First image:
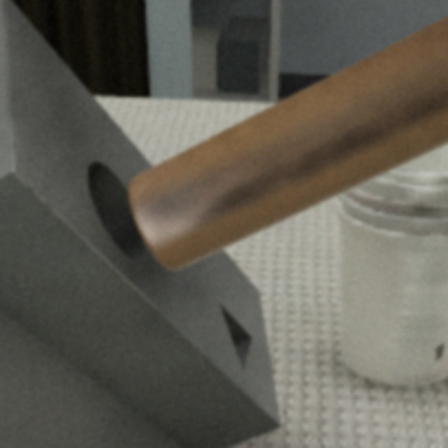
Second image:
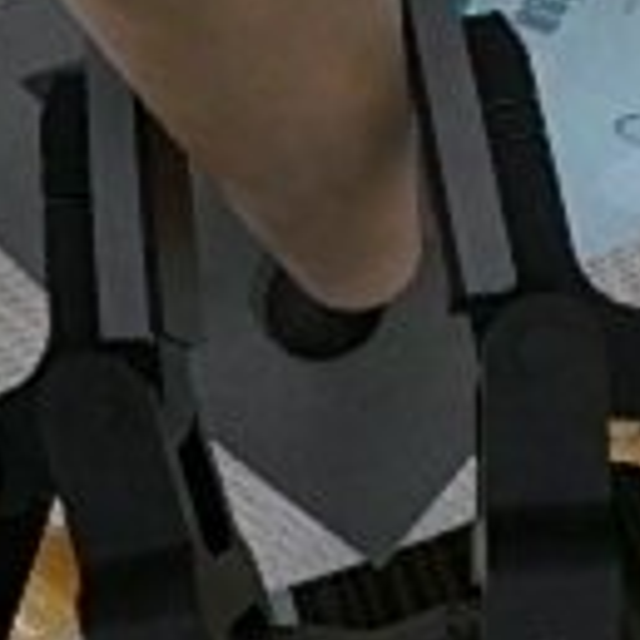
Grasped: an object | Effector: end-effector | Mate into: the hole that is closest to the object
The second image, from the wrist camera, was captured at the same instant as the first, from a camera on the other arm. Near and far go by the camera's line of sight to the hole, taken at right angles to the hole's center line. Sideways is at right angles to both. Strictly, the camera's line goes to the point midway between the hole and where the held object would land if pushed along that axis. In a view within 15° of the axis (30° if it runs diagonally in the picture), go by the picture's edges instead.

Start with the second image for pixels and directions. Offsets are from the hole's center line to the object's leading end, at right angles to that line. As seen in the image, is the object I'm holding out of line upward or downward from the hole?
upward

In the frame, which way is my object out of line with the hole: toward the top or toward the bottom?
top

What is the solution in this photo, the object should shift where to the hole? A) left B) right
A

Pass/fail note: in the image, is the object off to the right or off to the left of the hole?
Off to the right

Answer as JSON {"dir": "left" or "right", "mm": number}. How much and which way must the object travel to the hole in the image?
{"dir": "left", "mm": 9.0}
